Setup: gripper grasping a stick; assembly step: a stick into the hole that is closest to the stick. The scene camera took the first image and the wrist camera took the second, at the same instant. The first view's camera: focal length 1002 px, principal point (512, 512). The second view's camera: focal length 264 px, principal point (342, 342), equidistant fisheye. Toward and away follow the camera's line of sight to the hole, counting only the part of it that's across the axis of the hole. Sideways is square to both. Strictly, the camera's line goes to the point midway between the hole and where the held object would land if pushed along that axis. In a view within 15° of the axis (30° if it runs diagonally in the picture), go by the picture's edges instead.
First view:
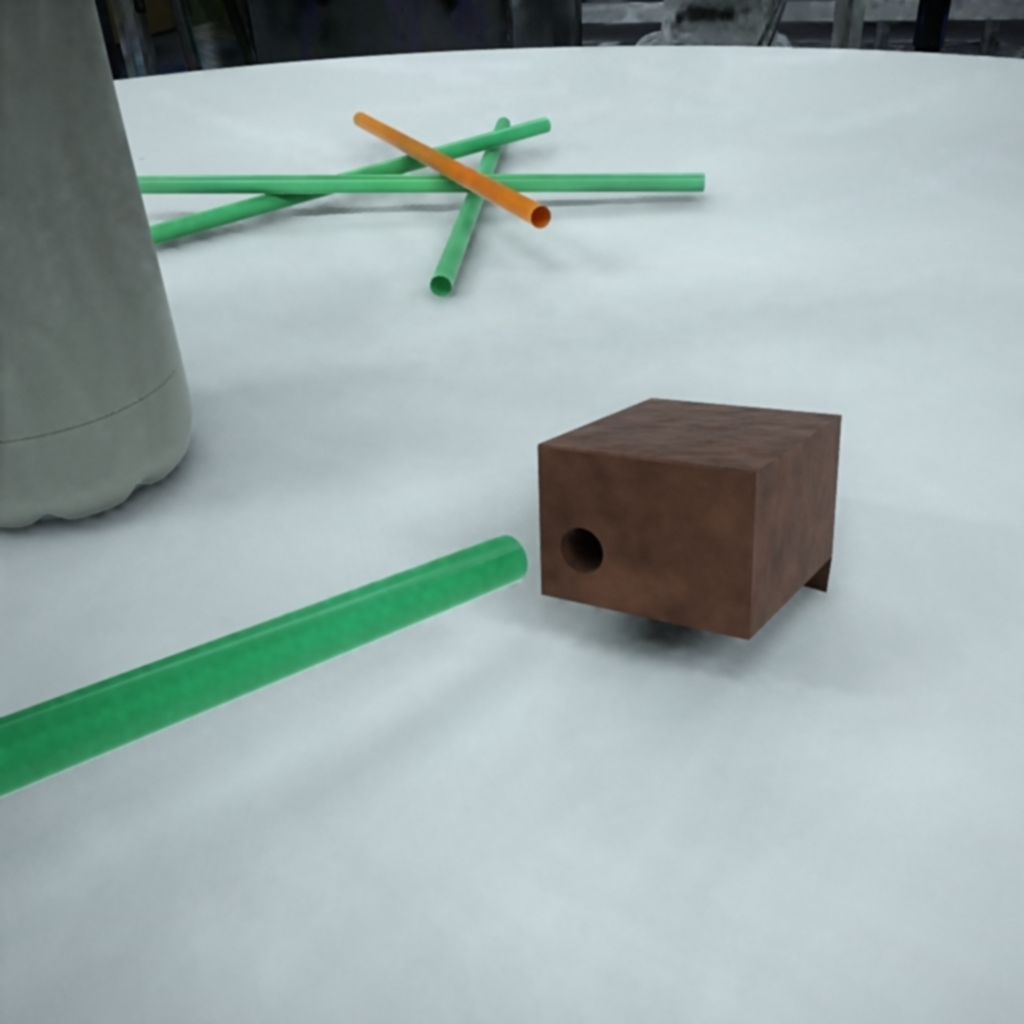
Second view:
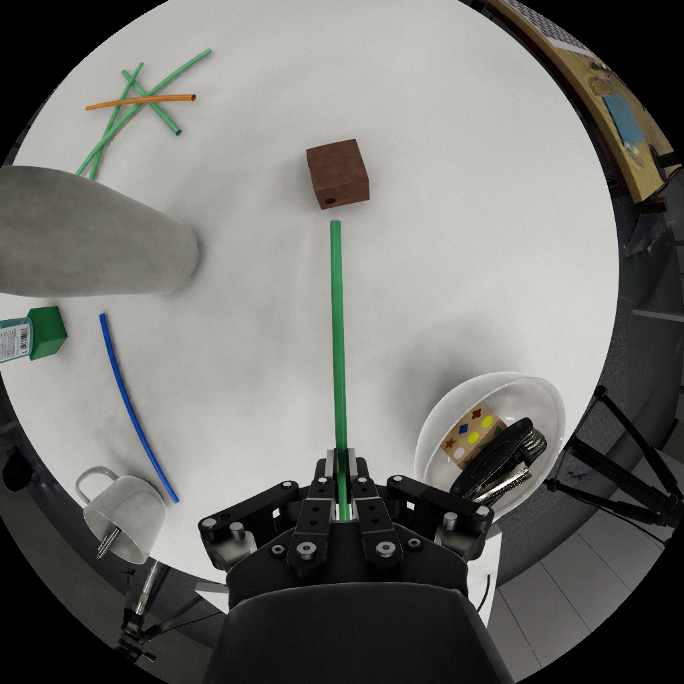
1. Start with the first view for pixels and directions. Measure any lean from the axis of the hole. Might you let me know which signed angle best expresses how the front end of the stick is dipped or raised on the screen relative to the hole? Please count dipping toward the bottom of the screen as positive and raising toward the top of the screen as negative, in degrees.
+6°

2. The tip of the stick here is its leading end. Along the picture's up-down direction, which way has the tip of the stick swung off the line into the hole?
Downward

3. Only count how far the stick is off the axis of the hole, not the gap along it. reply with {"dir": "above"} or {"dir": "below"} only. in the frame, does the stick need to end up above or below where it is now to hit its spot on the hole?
{"dir": "below"}

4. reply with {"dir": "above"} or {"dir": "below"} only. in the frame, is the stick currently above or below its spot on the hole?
{"dir": "above"}

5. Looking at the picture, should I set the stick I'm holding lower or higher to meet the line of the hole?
lower

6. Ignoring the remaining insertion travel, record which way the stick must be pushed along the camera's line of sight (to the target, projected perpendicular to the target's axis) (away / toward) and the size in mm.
Away, 4.3 mm

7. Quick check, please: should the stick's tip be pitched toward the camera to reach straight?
No

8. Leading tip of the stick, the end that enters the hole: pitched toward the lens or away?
Toward the lens

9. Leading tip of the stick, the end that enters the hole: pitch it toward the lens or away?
Away
